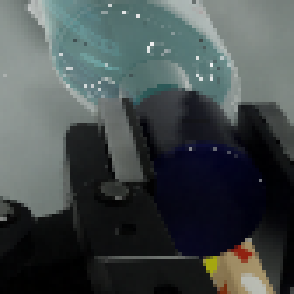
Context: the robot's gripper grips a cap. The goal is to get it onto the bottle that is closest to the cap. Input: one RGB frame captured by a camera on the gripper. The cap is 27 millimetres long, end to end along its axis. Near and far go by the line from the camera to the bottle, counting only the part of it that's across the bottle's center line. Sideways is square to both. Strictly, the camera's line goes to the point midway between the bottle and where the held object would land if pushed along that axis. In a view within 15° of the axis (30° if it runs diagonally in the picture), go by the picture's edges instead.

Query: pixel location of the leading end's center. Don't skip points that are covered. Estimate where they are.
(174, 140)
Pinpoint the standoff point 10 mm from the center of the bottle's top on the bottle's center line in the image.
(164, 115)
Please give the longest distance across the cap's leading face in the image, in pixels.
115 px
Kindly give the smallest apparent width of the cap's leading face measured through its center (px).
100 px
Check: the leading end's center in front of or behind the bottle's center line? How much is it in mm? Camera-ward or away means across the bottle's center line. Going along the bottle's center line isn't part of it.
Behind, 4.4 mm
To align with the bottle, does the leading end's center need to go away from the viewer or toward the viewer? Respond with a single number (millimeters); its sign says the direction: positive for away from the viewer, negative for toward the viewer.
-4.4
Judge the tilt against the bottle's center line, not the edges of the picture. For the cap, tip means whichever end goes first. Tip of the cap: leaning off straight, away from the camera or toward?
Away
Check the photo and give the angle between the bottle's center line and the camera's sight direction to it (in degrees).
38°
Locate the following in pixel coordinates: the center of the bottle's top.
(154, 88)
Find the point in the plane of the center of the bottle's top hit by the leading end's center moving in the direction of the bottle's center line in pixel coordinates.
(159, 102)
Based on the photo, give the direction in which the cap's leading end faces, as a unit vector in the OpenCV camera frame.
[0.03, -0.40, 0.92]
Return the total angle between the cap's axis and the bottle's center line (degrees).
13°
